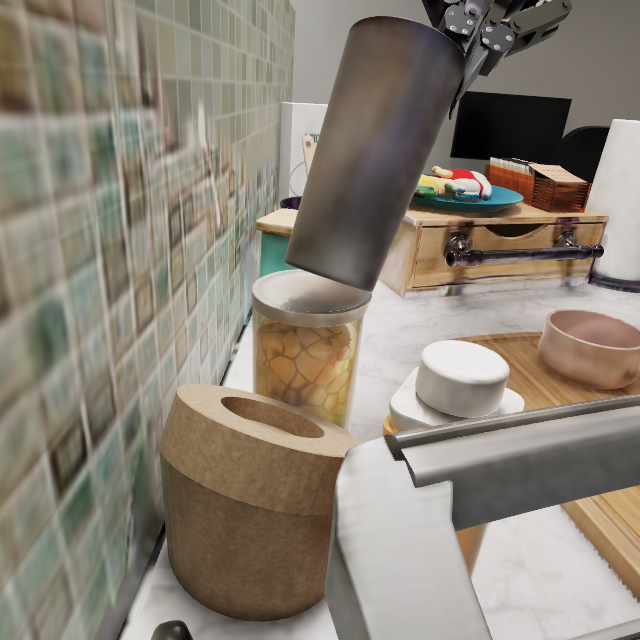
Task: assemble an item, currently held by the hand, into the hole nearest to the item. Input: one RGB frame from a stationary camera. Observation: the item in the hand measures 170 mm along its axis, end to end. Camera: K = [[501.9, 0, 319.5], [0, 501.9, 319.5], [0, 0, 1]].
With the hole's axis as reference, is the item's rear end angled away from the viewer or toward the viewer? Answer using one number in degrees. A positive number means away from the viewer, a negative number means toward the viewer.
-5
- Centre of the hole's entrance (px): [273, 416]
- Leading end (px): [327, 278]
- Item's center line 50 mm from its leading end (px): [349, 214]
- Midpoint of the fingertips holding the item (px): [446, 110]
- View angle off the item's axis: 90 deg
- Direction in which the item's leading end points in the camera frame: [-0.32, 0.94, 0.08]
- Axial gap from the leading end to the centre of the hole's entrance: 103.7 mm
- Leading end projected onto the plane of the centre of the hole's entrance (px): [283, 410]
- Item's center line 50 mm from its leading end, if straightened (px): [348, 215]
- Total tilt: 5 deg
